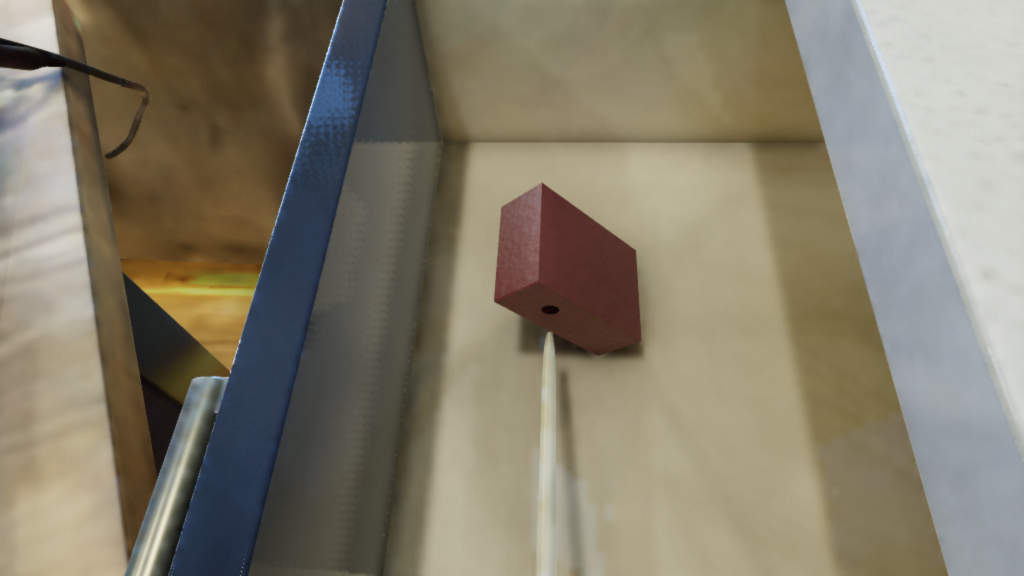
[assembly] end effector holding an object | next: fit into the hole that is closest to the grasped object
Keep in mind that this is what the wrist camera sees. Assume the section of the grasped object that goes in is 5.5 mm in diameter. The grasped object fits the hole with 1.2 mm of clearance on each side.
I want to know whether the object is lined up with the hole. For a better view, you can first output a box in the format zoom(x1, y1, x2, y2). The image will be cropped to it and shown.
zoom(500, 290, 600, 390)
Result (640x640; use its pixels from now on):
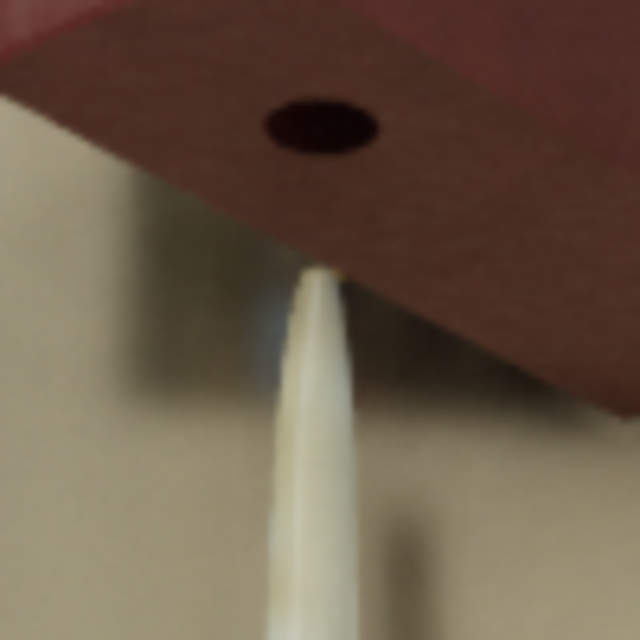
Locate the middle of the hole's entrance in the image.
(321, 127)
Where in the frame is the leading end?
(318, 275)
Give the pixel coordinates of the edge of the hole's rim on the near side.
(321, 99)
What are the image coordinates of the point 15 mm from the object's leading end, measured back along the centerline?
(315, 420)
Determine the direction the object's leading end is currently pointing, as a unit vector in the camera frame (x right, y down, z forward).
[0.06, -0.59, 0.80]
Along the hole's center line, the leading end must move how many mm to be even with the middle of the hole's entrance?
7.1 mm
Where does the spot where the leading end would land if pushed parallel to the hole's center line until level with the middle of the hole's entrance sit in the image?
(320, 185)
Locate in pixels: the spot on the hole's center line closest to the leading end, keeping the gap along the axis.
(318, 218)
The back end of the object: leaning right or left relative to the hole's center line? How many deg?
0°
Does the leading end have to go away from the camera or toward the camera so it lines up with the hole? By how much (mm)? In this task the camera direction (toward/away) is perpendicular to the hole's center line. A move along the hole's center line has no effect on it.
8.5 mm toward
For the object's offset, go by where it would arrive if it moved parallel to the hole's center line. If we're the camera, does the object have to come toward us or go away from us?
toward us
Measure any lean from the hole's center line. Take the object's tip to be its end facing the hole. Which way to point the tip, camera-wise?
Toward the camera.
